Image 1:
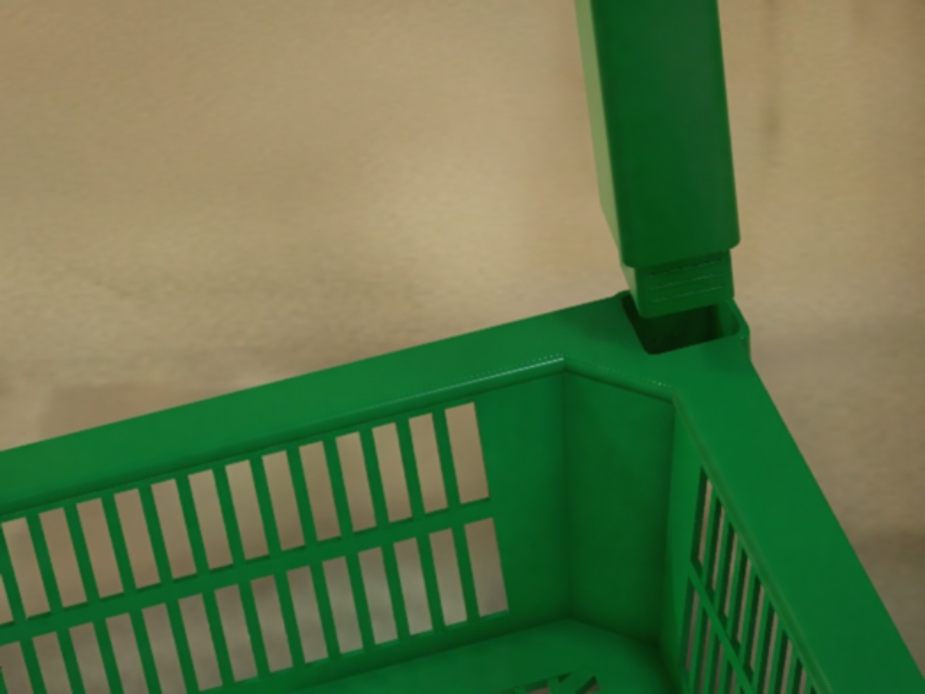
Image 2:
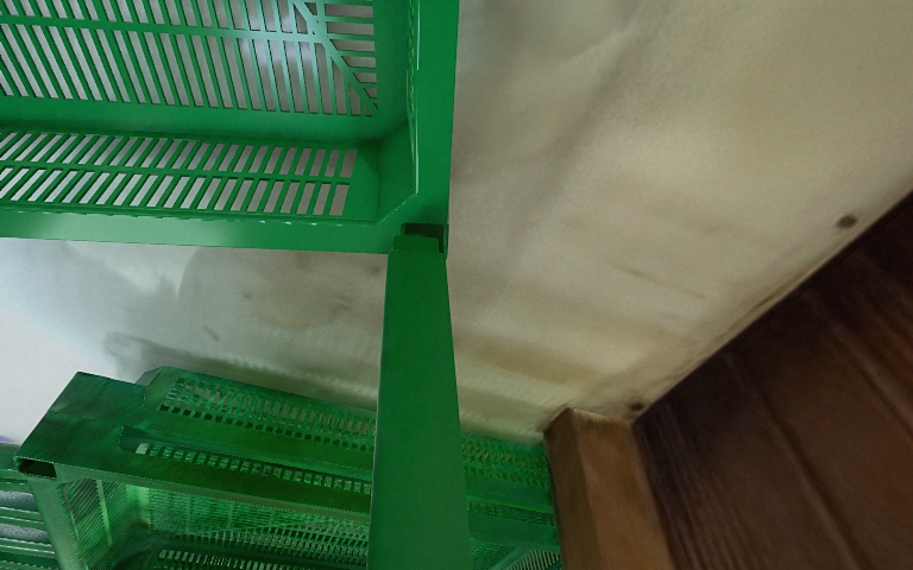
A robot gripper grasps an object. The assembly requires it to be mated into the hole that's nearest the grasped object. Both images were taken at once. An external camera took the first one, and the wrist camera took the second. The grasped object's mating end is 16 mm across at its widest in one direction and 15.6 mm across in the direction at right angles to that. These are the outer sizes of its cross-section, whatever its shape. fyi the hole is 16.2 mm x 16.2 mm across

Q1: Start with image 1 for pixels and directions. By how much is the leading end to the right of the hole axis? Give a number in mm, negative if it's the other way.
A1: 0.1
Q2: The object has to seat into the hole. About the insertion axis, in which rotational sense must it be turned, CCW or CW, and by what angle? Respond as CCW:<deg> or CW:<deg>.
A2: CCW:4.7
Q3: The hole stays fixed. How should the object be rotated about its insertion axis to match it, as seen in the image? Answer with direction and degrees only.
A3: counterclockwise 4.7 degrees
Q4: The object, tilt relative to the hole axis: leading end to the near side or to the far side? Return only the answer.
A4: Near side
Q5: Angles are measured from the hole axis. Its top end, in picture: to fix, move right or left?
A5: right
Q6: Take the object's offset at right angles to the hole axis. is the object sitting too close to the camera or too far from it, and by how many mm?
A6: too close to the camera, 2.9 mm
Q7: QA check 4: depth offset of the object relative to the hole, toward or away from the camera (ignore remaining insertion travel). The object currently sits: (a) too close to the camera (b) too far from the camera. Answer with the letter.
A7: a
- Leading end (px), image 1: (678, 283)
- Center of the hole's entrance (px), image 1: (679, 314)
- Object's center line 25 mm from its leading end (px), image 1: (663, 153)
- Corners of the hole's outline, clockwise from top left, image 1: (617, 296), (710, 273), (743, 331), (647, 356)
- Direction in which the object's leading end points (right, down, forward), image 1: [0.13, 0.80, 0.59]
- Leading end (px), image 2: (414, 254)
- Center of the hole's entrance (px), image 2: (423, 241)
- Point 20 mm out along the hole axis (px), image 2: (420, 275)
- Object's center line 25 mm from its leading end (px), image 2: (414, 300)
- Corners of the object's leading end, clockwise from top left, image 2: (393, 234), (438, 237), (433, 272), (391, 269)
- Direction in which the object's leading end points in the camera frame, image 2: [-0.07, -0.64, 0.76]
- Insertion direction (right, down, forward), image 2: [0.00, -0.65, 0.76]
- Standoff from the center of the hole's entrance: 8.8 mm
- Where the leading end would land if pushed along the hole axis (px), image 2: (415, 239)
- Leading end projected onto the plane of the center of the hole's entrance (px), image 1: (681, 325)
